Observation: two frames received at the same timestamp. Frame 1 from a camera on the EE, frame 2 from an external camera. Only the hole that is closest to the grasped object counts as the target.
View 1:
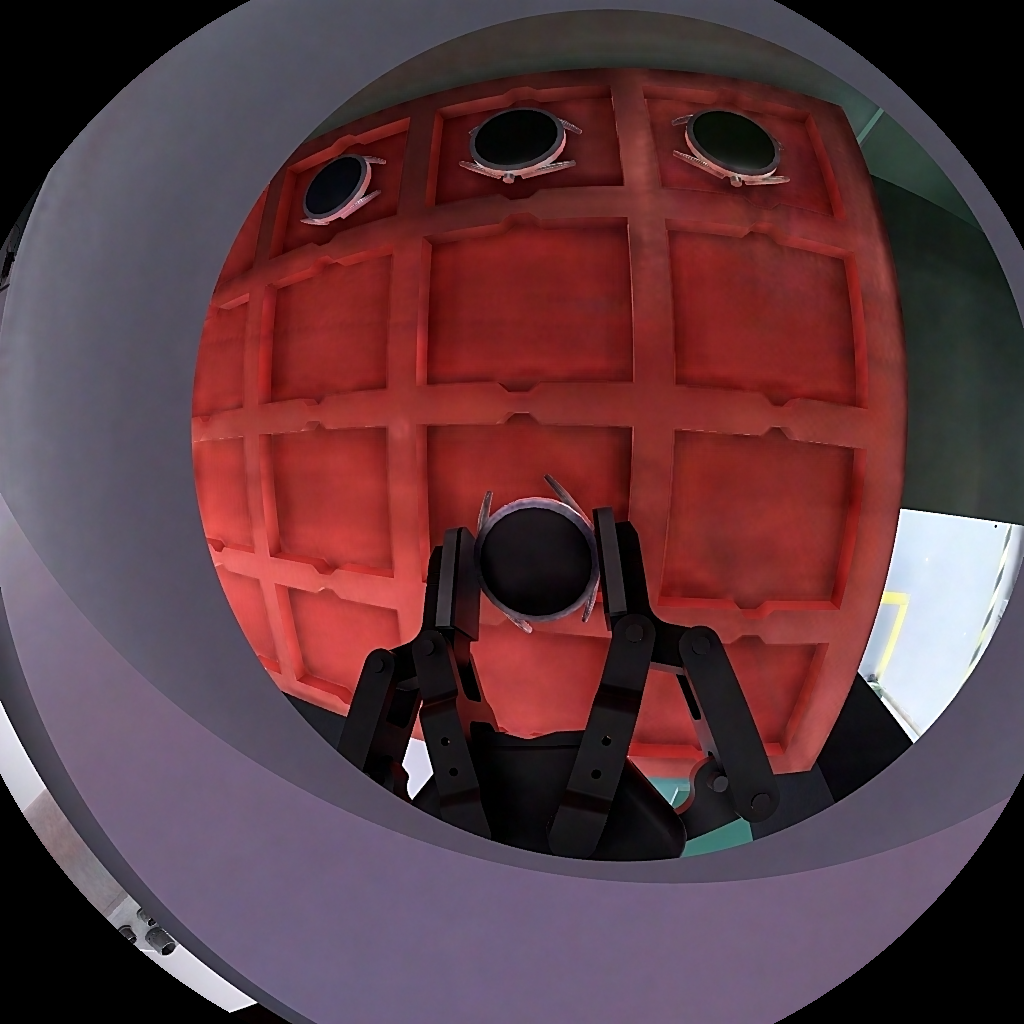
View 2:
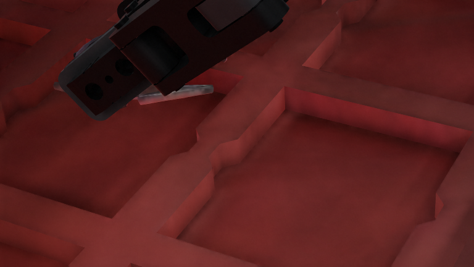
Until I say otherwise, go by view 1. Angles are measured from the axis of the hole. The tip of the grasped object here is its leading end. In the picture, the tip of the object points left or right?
left

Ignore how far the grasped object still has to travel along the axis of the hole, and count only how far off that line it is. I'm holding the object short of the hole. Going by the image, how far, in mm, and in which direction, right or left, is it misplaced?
12 mm, right

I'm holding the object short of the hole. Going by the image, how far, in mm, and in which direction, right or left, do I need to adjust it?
12 mm, left

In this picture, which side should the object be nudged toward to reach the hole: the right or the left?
It should be nudged toward the left.

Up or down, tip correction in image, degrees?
Up 3°

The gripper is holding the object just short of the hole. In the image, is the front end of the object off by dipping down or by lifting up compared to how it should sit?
down

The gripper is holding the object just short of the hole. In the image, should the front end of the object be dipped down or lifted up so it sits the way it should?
up

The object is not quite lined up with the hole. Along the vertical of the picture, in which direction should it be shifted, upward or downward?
Upward

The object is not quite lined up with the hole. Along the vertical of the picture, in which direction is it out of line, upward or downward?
Downward

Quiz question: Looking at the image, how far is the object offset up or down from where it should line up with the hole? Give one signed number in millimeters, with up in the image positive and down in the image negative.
-14 mm
